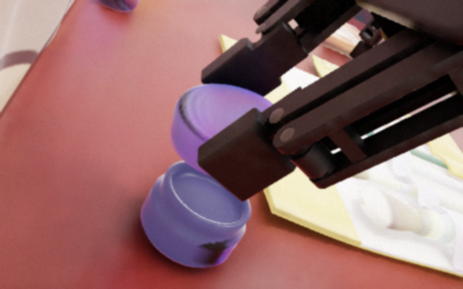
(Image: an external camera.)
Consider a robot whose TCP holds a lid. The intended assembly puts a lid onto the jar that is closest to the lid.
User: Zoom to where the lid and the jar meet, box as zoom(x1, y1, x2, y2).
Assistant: zoom(60, 29, 320, 289)
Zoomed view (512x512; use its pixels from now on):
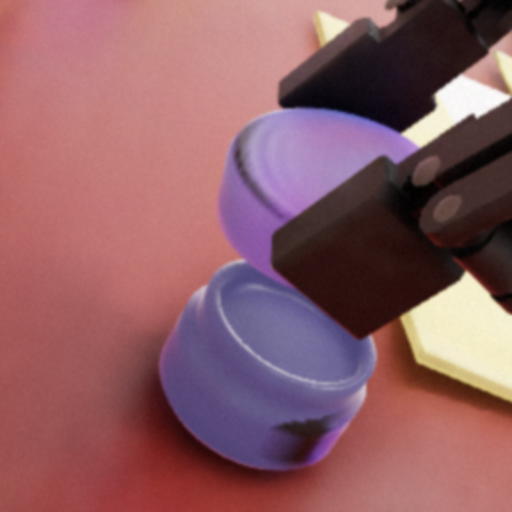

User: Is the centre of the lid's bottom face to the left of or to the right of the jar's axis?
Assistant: left

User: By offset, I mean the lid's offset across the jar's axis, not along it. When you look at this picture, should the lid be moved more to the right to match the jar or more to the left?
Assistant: right

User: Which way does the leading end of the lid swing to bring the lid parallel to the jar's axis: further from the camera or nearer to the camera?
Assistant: nearer

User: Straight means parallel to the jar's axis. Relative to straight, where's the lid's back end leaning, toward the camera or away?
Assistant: It's leaning toward the camera.

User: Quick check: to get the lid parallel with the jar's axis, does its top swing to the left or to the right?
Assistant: right
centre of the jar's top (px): [294, 321]
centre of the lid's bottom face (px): [327, 223]
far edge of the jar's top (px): [318, 279]
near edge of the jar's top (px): [266, 371]
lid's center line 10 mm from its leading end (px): [343, 171]
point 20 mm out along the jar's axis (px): [350, 229]
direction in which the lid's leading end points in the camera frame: [-0.24, 0.77, 0.59]

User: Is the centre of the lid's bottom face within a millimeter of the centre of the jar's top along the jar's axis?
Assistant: no
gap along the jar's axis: 19.4 mm
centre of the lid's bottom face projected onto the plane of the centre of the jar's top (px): [275, 312]
